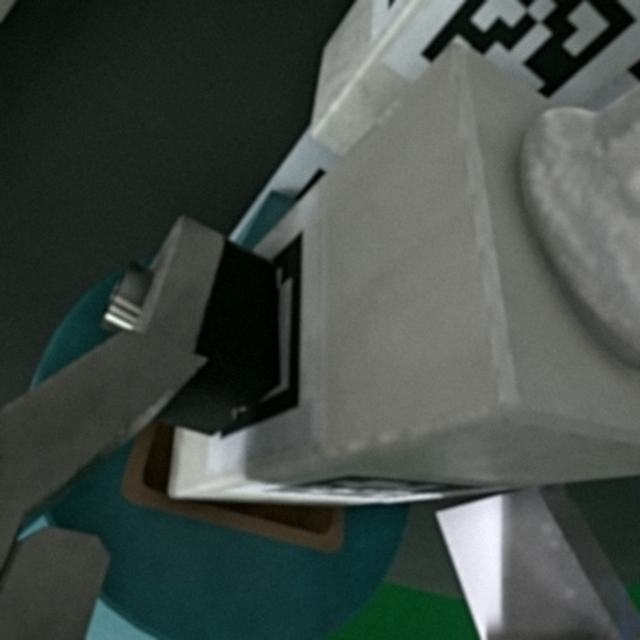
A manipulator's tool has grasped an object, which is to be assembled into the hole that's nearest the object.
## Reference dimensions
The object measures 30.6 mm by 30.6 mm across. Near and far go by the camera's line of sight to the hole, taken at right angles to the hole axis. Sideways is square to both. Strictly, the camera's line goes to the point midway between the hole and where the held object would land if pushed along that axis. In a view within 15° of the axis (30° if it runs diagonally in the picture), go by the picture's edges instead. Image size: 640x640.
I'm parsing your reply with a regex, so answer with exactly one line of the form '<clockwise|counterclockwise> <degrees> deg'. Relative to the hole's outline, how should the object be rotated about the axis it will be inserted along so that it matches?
clockwise 11 deg
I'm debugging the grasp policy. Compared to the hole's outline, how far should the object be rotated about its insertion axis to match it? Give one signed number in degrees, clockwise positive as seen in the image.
11°
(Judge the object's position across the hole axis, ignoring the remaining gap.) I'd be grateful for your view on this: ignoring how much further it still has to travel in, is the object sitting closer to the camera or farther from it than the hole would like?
closer
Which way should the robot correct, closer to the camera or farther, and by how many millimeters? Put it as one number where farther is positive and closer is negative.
+2.2 mm
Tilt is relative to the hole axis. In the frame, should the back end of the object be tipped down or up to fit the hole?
up
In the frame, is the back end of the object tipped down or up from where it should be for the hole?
down
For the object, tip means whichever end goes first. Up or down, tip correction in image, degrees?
Down 6°
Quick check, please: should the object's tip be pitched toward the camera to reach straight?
Yes
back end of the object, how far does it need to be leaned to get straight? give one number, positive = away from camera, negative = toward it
+6°
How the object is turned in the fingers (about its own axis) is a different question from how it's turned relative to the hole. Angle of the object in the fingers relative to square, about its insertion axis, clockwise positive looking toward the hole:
-11°
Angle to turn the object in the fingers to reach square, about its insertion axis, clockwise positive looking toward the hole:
+11°
